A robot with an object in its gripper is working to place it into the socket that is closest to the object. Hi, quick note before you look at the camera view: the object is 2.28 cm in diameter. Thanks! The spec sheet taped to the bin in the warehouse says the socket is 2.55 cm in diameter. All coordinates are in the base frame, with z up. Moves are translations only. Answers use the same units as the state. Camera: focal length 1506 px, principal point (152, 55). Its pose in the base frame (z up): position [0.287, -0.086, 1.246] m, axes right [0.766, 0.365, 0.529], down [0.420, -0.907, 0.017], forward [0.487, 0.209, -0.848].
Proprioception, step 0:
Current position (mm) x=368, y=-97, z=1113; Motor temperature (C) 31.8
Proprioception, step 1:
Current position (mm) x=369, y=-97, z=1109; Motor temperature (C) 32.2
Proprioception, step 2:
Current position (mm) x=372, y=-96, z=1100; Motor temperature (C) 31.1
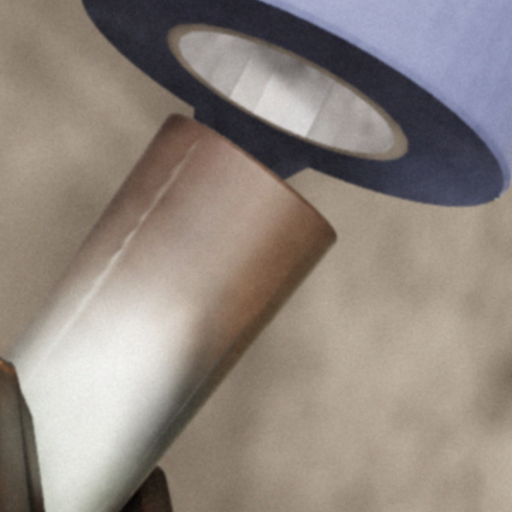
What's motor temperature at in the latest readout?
31.1 C
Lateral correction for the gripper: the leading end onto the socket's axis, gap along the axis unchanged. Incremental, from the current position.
x=-3, y=0, z=3
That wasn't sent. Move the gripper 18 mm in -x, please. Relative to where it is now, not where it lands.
x=-18, y=0, z=0
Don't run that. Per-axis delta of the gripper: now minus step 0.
x=4, y=1, z=-13
